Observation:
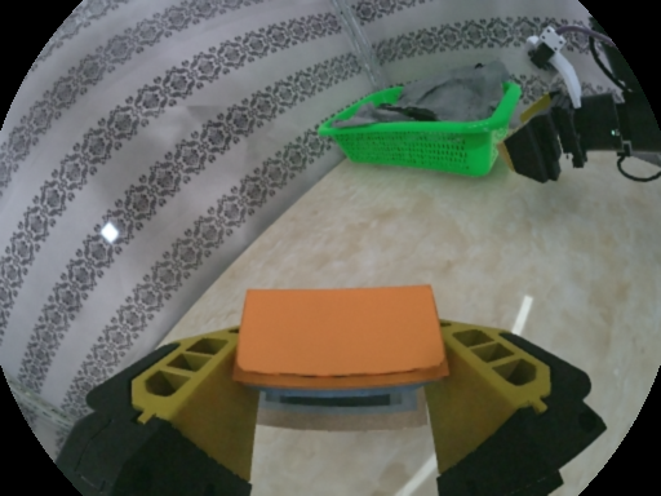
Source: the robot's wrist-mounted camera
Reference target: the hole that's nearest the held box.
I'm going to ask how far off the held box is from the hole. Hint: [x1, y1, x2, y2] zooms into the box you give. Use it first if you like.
[170, 216, 450, 496]
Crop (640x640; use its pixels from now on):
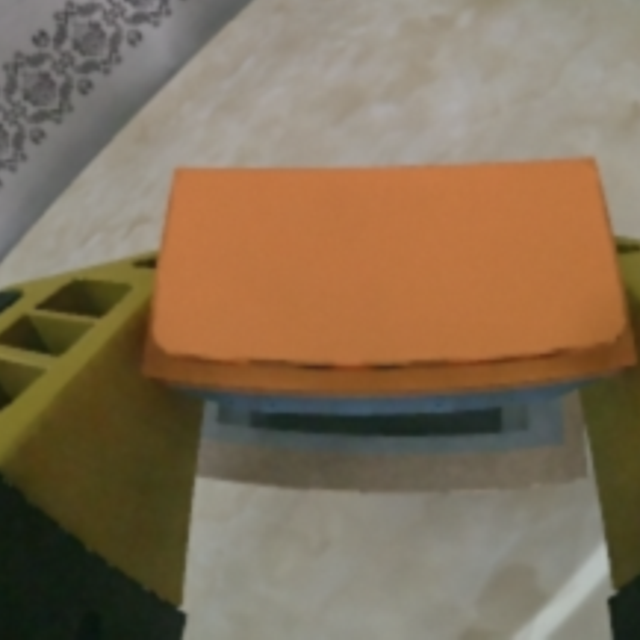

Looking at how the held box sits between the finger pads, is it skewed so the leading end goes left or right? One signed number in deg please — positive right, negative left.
0

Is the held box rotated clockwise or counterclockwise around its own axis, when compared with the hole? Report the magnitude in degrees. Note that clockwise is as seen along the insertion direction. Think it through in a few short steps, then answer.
Across its leading end, its midline runs from [238, 338] to [537, 331]
Matched to the hole, that would run from [239, 333] to [537, 336]
So it's rolled about 2° counterclockwise
Answer: 2° counterclockwise

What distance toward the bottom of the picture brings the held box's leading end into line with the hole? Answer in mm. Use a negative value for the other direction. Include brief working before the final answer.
Leading end at [388, 340], hole at [373, 357]
Gap along the axis ≈ 7.9 mm
Pushed straight in, it lands at [388, 347]
Its miss has a component of 9.9 px toward the top of the picture
Scale that way ≈ 4.27 px/mm
Offset = 9.9 / 4.27 = 2.3 mm
Answer: +2.3

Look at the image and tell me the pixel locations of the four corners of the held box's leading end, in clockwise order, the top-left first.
[244, 270], [528, 263], [544, 402], [233, 409]

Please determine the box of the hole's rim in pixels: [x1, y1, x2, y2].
[216, 275, 529, 430]

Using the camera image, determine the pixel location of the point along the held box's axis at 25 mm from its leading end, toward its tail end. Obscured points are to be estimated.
[388, 312]

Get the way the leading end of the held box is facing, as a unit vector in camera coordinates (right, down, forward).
[0.04, 0.63, 0.78]

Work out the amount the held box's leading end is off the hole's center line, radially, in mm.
3.9
